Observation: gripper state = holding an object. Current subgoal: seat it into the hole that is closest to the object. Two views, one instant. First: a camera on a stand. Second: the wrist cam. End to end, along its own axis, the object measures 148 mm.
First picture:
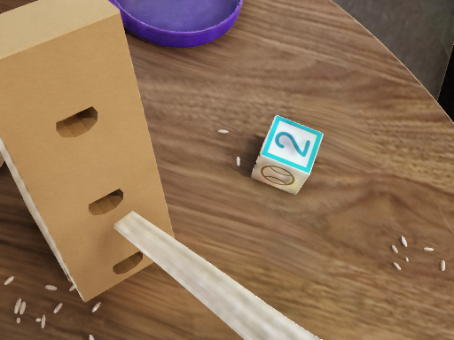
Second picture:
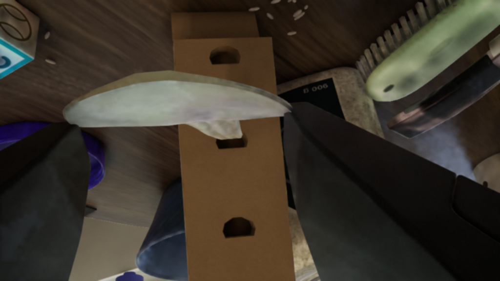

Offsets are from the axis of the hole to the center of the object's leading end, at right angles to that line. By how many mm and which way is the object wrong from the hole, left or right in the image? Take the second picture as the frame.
1.6 mm left
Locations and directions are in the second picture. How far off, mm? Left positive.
1.6 mm
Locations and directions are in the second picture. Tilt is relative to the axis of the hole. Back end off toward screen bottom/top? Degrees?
Toward screen bottom, 7°
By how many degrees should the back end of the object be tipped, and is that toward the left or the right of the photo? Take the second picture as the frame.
10°, toward the right.
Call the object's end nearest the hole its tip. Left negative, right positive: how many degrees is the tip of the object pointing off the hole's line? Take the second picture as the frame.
10°
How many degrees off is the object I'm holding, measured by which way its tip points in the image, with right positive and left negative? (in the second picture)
10°
